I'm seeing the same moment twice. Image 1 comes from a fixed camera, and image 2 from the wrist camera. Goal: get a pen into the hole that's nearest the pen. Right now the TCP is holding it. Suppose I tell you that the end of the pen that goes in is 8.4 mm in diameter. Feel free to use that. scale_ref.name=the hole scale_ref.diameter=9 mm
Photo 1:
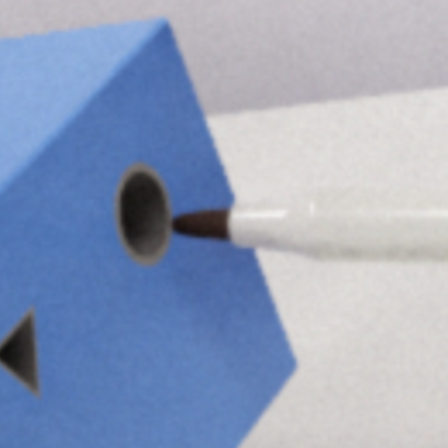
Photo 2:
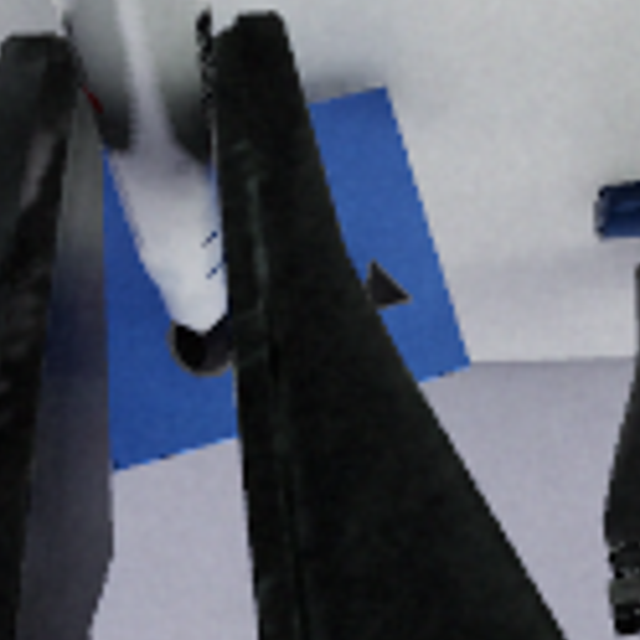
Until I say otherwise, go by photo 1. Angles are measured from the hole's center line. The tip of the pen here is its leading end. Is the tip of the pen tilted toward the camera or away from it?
toward

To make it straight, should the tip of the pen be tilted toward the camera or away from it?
The tip should be tilted 15° away from the camera.

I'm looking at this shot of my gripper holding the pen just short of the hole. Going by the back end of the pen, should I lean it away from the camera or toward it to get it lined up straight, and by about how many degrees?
Toward the camera, 15°

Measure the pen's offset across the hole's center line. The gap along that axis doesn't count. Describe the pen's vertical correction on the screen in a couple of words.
Move it up

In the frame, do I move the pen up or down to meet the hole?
up

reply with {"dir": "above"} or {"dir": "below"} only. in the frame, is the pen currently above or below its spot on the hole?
{"dir": "below"}

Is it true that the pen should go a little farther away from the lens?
No

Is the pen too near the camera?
No

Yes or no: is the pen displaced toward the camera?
No

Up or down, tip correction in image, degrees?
Down 5°
